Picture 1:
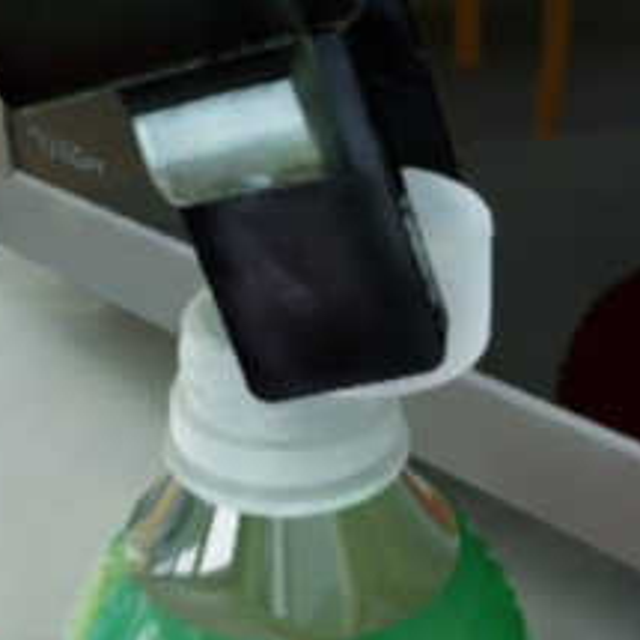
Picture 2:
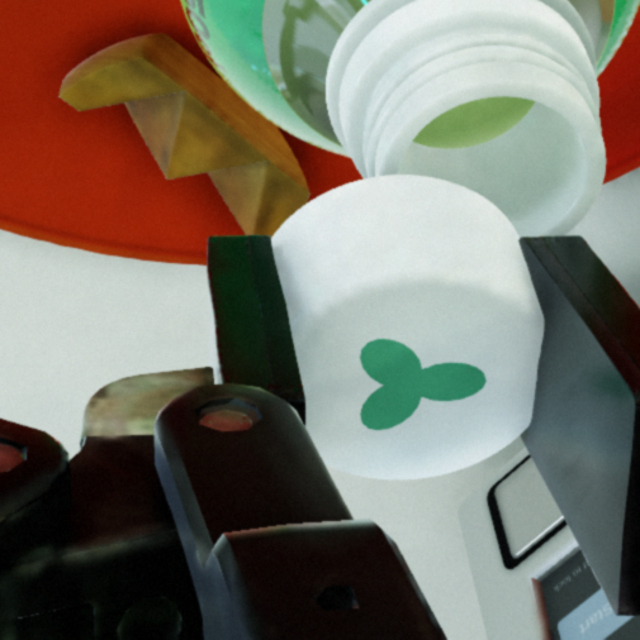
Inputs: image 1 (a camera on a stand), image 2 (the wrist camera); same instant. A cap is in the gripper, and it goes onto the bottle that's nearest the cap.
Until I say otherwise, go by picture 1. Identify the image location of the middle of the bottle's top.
(280, 312)
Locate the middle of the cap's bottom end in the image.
(357, 334)
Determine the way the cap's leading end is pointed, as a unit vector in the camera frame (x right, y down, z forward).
[0.06, 0.92, 0.39]
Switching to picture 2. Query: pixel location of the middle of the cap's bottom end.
(389, 278)
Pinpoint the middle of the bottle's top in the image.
(492, 177)
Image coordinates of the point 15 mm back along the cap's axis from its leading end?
(410, 374)
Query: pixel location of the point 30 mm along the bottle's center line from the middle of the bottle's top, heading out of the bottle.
(559, 367)
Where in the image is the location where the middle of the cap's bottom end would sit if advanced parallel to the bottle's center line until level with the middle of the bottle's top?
(384, 258)
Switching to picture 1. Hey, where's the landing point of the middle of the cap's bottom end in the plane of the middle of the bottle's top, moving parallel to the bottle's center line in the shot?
(358, 360)
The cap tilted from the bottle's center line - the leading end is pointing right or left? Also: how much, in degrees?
Left, 1 degree
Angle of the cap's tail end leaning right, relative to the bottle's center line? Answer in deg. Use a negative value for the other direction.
+1
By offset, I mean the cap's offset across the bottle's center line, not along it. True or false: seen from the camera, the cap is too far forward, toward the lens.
True
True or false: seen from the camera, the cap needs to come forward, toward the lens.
False
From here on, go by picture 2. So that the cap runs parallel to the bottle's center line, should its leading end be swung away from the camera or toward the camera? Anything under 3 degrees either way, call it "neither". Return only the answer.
neither
